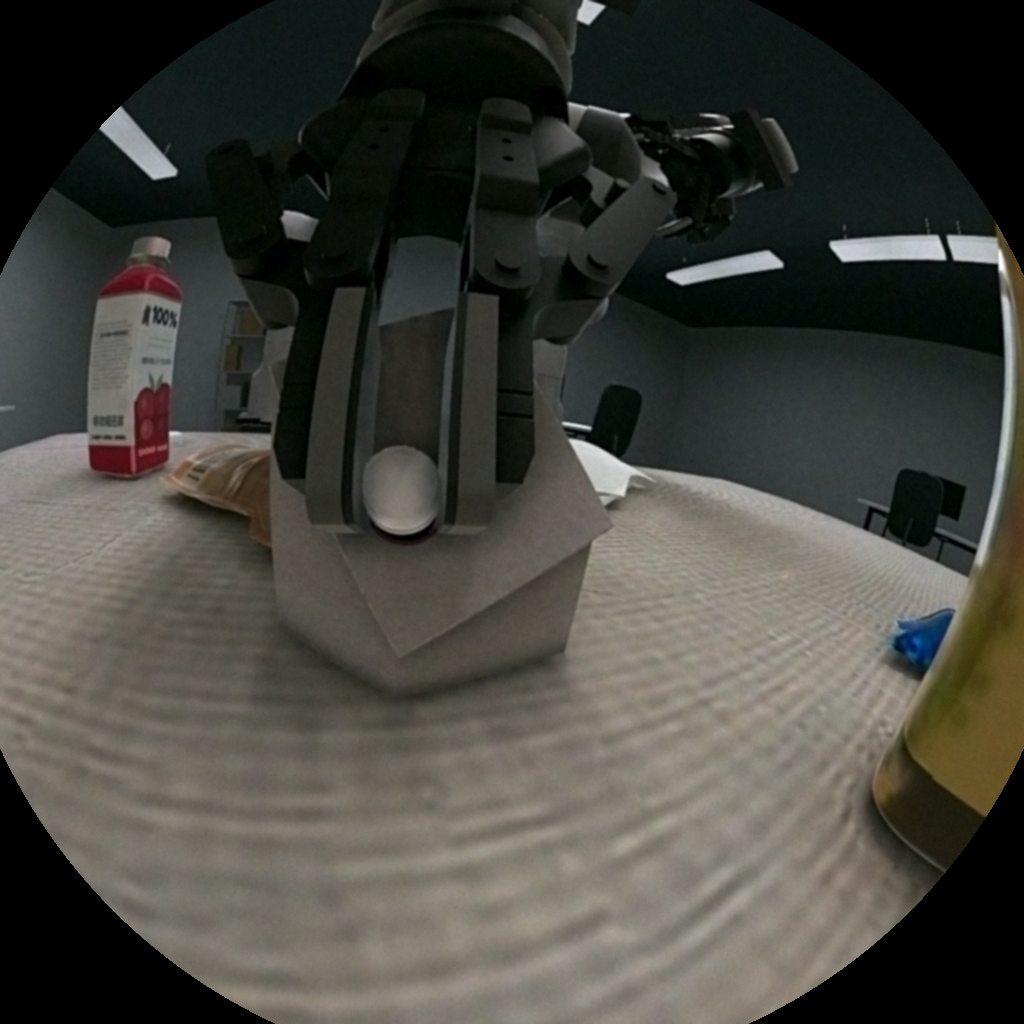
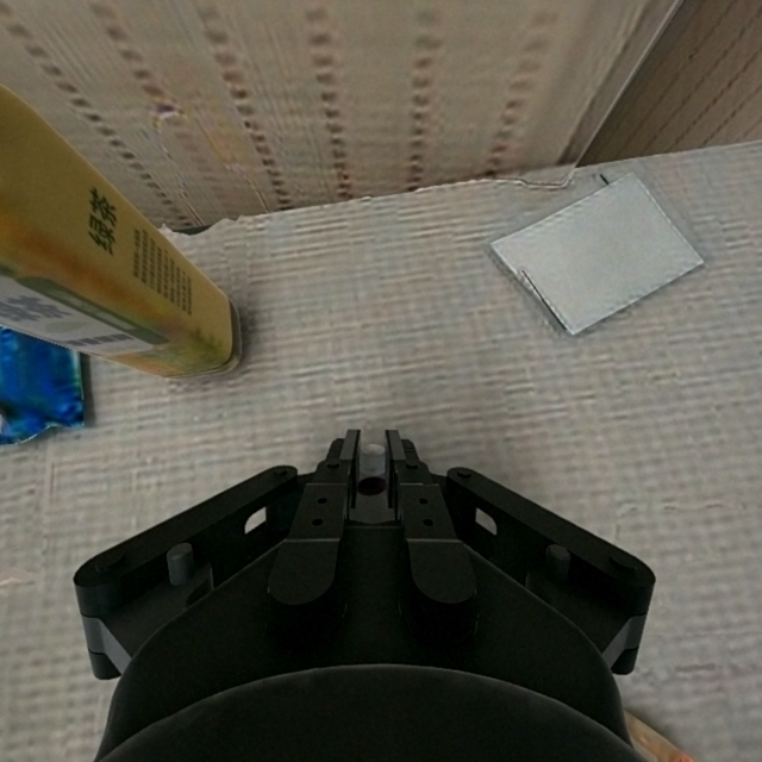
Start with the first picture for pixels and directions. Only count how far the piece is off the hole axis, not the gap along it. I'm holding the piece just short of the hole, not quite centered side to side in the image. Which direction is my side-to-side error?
Leftward.

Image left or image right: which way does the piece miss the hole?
Image left

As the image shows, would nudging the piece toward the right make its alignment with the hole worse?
No

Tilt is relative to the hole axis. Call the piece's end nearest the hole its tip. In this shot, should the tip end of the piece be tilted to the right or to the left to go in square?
It should be tilted to the left.

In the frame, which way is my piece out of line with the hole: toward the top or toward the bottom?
bottom

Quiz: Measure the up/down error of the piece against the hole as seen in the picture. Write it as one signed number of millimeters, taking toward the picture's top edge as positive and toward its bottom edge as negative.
-0.6 mm

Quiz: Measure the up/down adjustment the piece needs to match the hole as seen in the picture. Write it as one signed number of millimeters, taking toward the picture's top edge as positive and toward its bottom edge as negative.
+0.6 mm
